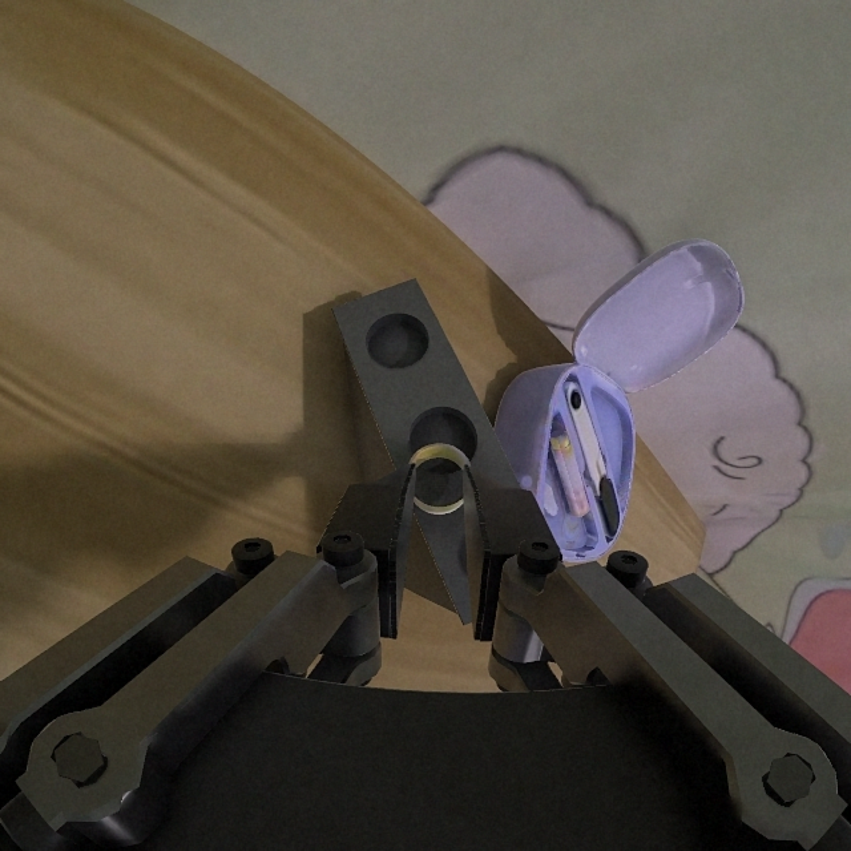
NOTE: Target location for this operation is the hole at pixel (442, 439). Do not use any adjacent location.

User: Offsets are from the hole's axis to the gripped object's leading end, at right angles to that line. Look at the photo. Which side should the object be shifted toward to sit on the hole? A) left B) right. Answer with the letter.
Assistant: B
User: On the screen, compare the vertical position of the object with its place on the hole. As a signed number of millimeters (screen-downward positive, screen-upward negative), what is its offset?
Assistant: +16.1 mm
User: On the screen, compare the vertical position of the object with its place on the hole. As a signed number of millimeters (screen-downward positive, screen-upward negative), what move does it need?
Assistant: -16.1 mm
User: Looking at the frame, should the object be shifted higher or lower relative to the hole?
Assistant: Higher
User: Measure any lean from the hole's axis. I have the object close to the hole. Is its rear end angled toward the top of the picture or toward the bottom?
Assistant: Top
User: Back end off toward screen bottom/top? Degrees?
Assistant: Toward screen top, 6°
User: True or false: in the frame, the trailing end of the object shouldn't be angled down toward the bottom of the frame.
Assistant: False
